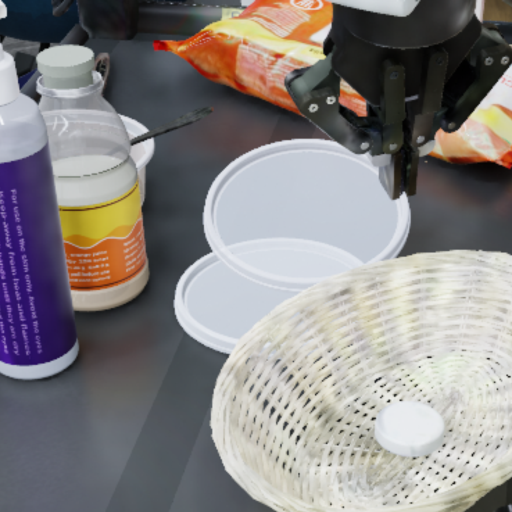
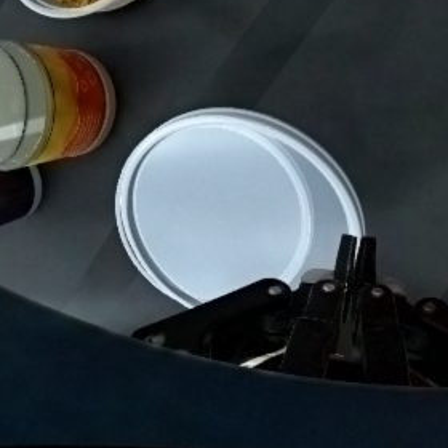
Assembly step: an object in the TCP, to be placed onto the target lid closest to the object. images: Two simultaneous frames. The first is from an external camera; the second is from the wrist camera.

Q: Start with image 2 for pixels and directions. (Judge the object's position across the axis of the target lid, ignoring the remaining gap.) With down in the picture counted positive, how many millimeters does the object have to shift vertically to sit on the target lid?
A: 7.8 mm

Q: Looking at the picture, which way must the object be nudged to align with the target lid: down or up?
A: Down

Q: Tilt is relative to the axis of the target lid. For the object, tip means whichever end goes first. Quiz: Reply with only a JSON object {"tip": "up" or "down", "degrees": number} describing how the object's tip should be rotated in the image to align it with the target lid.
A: {"tip": "down", "degrees": 14}

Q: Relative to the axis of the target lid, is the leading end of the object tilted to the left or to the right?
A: Right

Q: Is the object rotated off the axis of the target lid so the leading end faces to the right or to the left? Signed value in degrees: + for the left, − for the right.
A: -7

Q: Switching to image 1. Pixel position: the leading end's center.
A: [307, 216]

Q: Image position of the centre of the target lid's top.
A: [276, 288]

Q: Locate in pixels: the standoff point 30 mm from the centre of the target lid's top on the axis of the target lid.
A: [274, 244]

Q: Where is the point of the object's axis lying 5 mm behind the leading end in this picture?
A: [307, 210]

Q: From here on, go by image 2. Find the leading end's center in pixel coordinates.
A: [237, 229]

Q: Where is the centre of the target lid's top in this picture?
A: [207, 220]

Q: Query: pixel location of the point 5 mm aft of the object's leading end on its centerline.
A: [233, 234]

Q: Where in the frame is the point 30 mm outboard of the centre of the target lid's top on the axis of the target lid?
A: [192, 236]

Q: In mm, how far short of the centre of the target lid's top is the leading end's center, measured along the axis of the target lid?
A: 37.4 mm

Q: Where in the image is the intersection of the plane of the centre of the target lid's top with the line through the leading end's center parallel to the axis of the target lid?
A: [250, 209]

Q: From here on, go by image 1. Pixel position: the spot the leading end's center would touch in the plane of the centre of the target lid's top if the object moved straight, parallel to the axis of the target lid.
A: [308, 271]

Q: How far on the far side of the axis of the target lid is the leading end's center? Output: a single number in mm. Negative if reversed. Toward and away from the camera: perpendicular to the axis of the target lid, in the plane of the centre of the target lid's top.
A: 17.4

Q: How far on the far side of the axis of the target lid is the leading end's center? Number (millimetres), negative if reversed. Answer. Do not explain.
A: 17.4

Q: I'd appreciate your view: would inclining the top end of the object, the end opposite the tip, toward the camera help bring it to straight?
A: No

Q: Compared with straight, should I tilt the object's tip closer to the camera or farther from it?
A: Closer to the camera.
